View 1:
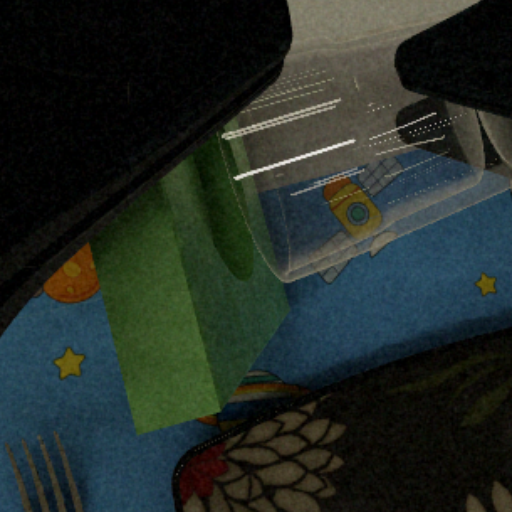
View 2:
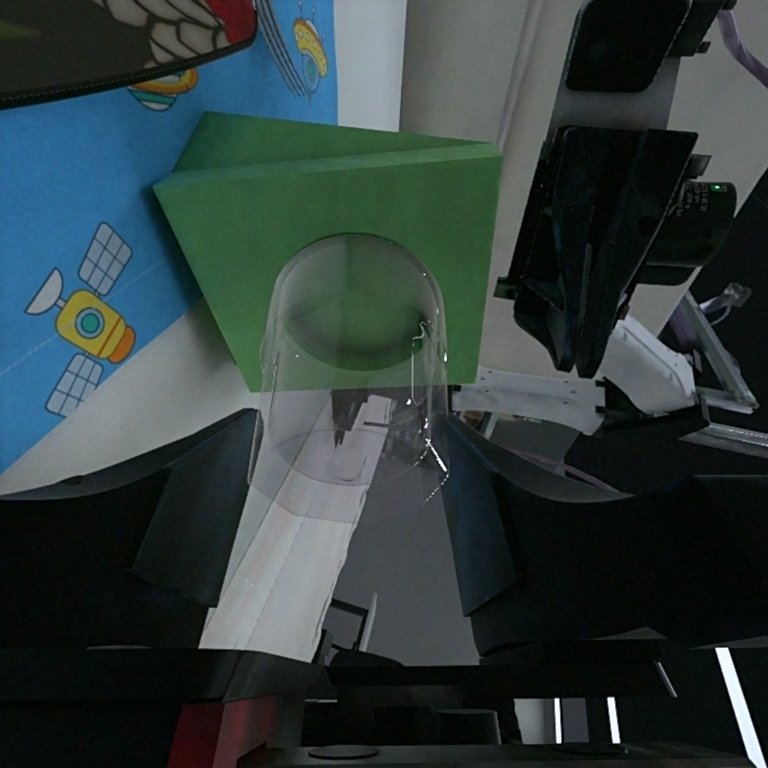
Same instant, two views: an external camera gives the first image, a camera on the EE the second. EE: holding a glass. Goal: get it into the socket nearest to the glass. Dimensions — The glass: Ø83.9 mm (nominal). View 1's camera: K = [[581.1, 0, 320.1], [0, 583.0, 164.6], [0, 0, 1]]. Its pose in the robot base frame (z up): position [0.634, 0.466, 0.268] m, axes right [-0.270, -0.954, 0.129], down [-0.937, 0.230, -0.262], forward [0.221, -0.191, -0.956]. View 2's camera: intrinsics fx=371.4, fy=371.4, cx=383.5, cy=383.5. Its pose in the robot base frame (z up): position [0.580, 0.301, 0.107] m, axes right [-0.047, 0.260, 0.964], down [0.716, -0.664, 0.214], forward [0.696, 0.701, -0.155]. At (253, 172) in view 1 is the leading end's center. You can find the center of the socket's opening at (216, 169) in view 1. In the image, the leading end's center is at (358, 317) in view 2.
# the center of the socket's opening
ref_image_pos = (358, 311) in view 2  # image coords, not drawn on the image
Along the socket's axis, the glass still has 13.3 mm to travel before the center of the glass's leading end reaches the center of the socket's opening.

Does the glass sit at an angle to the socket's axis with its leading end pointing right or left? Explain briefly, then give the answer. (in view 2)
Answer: Leading end at (358, 317)
50 mm back along its center line: (353, 389)
If it were straight, that would be at (349, 388)
The difference has a component of 4.7 px right
At about 2.5 px/mm, that's 4.7 / 2.5 = 1.9 mm
Its tail end leans asin(1.9 / 50) = 2° that way, so its leading end points left
Final answer: left
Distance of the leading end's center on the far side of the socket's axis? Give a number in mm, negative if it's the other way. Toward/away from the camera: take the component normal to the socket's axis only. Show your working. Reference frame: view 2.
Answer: View 2: leading end at (358, 317), socket at (358, 311)
View 1: leading end at (253, 172), socket at (216, 169)
Let g be the gap along the axis, d the offset away from view 2's camera, and s the offset to the right in view 2
s ≈ 0.6 mm
In view 2 it looks 2.8 mm out along the axis: 0.55 g + 0.83 d = 2.8
In view 1 it looks 12.5 mm out along the axis: 0.98 g + 0.08 d - 0.19 s = 12.5
Solving: g = 13.3 mm, d = -5.5 mm
Final answer: -5.5
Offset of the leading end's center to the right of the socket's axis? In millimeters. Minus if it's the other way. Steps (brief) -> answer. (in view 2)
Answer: Leading end at (358, 317), socket at (358, 311)
Gap along the axis ≈ 13.3 mm
Pushed straight in, it lands at (360, 303)
Its miss has a component of 1.1 px right
Scale that way ≈ 1.9 px/mm
Offset = 1.1 / 1.9 = 0.6 mm
Final answer: 0.6
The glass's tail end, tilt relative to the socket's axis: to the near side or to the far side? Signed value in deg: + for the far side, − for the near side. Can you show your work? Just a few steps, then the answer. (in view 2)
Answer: If it were straight, the glass would be seen about 34° from end-on
It's seen about 35° from end-on
Its tail end leans 35 - 34 = 1° to the far side, so its leading end points to the near side
Final answer: 1
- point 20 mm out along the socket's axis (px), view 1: (267, 153)
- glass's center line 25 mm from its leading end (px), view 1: (317, 151)
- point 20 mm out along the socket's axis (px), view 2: (355, 334)
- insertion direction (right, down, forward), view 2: [0.03, -0.70, 0.72]
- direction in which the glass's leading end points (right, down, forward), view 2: [-0.01, -0.71, 0.71]
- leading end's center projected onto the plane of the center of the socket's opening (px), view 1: (219, 182)
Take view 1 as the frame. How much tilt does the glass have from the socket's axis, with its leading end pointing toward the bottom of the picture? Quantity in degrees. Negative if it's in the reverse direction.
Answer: 1
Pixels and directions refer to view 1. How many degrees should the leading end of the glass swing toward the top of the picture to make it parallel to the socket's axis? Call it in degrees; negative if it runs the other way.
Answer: 1
